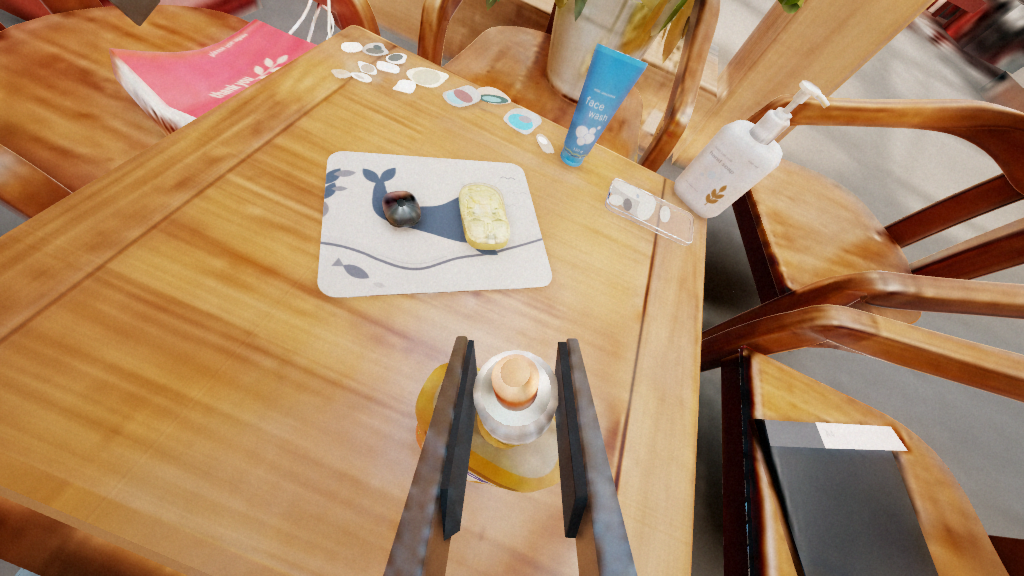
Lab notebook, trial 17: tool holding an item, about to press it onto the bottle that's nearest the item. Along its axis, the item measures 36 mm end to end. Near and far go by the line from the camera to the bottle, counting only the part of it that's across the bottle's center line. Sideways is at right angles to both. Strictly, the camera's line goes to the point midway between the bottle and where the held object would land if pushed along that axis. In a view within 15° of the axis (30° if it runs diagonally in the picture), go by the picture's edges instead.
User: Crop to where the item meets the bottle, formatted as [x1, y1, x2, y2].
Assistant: [470, 370, 600, 500]
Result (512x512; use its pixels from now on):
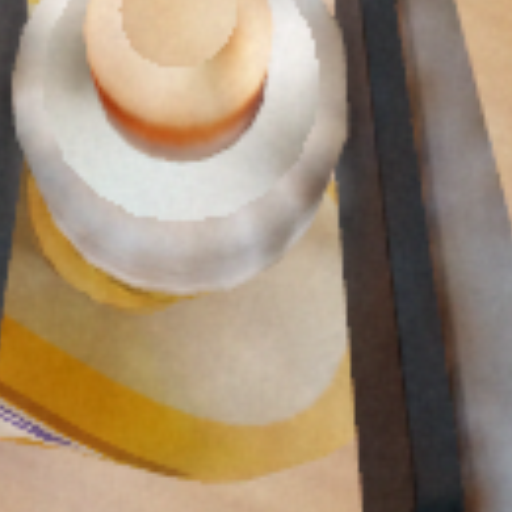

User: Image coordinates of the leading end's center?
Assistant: (183,130)

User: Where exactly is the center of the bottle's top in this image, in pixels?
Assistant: (169,169)

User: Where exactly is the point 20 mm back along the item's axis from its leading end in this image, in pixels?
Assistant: (180,70)

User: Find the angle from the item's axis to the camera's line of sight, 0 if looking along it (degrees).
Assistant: 14.5

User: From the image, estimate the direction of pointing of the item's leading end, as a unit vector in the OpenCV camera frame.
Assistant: [0.02, 0.55, 0.83]

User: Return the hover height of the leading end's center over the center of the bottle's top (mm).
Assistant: 5.4

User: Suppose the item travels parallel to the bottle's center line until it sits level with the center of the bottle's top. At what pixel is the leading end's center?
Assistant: (169,138)

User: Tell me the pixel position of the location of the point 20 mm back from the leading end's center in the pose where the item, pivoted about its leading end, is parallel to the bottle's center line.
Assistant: (240,92)

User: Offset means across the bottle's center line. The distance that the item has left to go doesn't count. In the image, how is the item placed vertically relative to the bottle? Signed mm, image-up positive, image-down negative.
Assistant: +2.6 mm

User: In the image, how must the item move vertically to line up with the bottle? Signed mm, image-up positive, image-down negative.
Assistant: -2.6 mm

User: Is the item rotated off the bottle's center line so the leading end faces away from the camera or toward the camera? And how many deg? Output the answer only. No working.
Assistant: 10.8° away

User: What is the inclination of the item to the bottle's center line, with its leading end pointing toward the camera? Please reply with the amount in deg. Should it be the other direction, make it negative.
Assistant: -10.8

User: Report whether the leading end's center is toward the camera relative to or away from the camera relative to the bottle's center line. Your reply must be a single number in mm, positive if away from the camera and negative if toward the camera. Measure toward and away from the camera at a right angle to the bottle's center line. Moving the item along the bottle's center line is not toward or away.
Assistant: 1.6

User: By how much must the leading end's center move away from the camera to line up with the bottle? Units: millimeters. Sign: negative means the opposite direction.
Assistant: -1.6
